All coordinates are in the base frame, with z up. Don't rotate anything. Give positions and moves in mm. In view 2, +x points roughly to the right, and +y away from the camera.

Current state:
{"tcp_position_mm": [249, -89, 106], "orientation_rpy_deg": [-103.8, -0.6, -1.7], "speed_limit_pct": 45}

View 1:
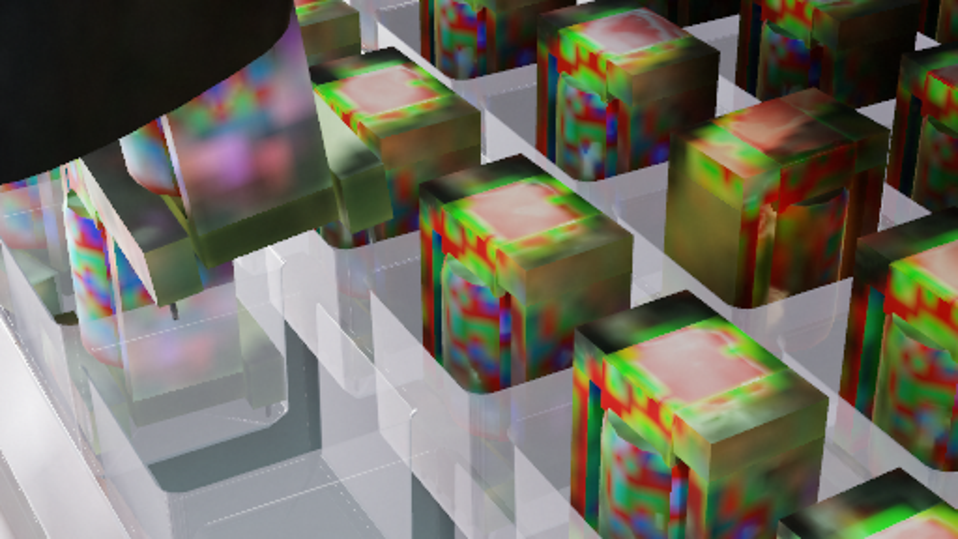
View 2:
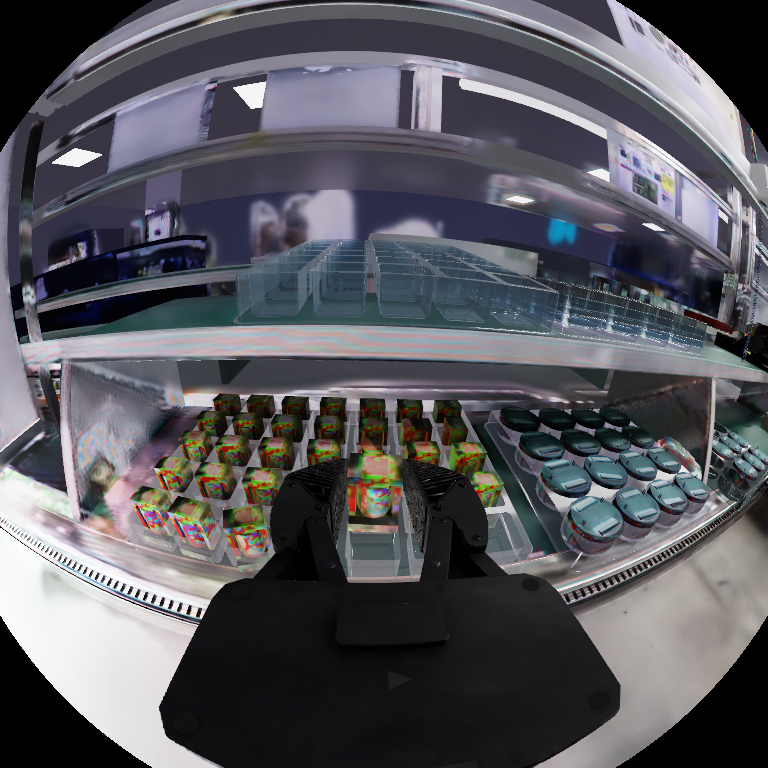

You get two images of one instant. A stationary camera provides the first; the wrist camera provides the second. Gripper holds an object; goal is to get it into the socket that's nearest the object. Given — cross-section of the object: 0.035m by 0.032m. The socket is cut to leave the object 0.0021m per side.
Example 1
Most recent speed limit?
45%
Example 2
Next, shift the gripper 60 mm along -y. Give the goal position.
[249, -149, 106]
